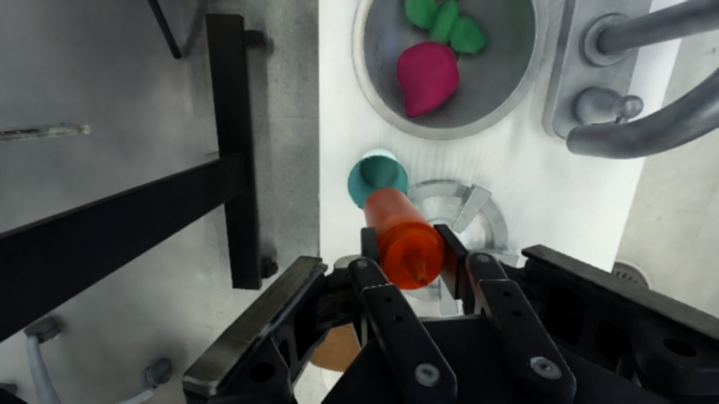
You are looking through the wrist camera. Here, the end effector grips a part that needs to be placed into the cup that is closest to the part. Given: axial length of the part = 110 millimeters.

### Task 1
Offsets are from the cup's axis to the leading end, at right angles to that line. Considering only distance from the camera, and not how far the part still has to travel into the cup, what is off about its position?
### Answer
It is too far from the camera

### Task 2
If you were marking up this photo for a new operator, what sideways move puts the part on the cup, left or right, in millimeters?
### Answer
Left, 6.9 mm

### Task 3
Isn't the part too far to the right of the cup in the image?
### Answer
Yes

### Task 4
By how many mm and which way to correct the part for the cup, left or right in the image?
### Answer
6.9 mm left

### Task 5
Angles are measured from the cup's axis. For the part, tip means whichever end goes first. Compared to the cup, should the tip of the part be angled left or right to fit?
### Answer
Right.

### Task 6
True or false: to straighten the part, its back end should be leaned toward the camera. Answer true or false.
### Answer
false
